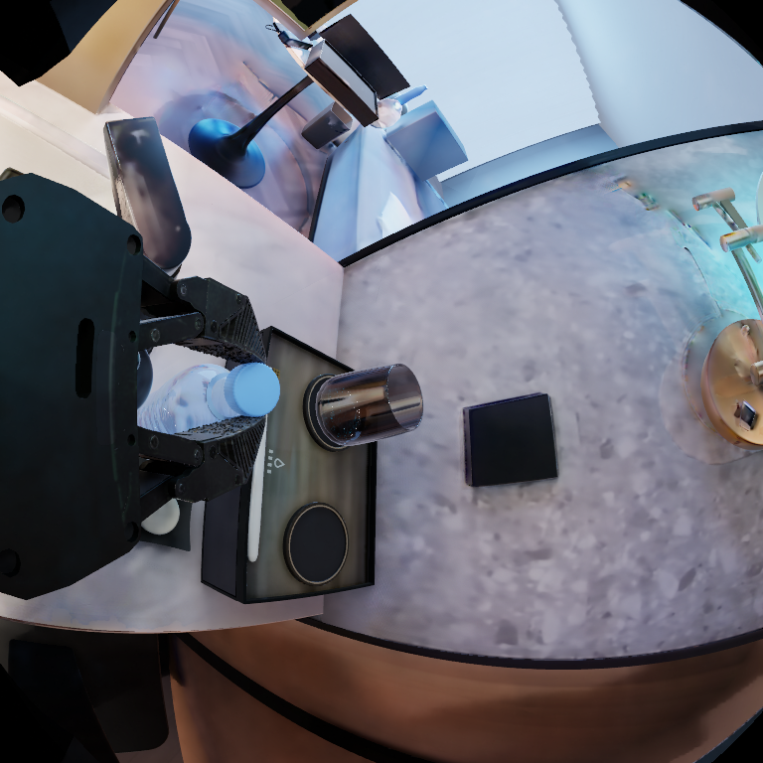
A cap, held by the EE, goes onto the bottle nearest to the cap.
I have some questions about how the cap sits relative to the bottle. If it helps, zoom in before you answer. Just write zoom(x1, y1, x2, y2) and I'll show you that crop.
zoom(180, 350, 280, 450)
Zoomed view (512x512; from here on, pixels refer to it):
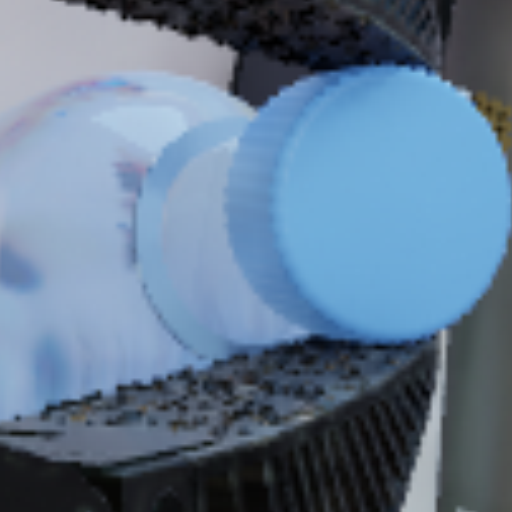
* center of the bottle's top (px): (290, 228)
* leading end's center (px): (344, 204)
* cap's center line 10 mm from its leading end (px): (382, 204)
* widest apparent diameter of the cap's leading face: 266 px
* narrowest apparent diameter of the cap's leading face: 233 px
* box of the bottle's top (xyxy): [199, 124, 375, 333]
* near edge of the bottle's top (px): (206, 259)
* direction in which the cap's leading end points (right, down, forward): [-0.74, 0.02, 0.67]
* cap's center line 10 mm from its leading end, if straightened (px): (392, 186)
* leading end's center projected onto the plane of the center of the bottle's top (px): (287, 225)
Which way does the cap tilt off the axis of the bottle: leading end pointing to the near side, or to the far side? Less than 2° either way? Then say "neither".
far side
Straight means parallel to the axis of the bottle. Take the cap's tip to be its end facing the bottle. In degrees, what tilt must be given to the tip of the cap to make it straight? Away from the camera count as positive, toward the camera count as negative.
-11°
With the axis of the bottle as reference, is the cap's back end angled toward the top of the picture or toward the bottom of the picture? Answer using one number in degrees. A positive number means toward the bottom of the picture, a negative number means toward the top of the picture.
8
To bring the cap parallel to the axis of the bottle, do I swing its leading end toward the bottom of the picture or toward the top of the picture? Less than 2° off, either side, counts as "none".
down
